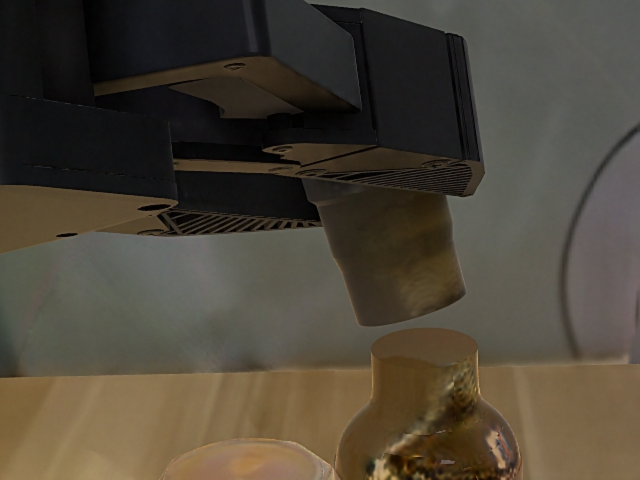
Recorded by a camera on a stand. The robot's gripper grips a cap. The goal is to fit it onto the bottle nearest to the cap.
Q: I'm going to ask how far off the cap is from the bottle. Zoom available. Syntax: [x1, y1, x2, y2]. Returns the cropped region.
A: [290, 120, 530, 360]
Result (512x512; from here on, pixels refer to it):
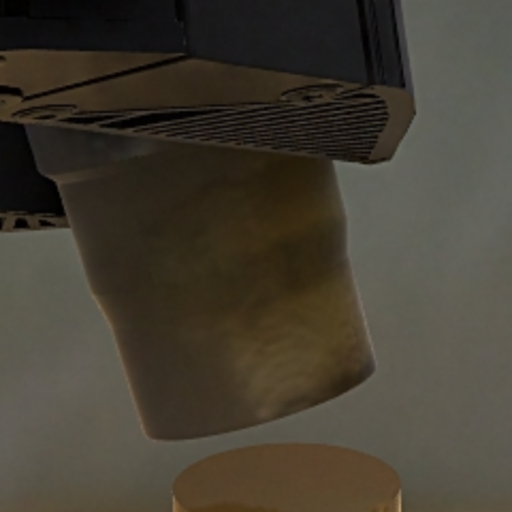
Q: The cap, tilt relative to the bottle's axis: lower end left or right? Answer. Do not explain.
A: Right
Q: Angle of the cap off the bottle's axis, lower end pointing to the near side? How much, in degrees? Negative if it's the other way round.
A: 11
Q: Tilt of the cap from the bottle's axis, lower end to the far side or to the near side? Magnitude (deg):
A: 11° to the near side
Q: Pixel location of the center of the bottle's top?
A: (286,485)
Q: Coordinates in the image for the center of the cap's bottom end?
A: (261,401)
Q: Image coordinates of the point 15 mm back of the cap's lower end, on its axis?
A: (221,270)
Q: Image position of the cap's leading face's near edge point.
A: (255,427)
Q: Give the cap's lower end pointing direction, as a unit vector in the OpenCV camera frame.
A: [0.29, 0.95, 0.12]
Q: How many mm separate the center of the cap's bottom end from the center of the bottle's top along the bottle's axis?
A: 10.3 mm
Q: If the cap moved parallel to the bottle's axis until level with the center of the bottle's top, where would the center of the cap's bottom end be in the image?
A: (264,489)
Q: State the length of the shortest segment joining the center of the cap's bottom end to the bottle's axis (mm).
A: 2.6
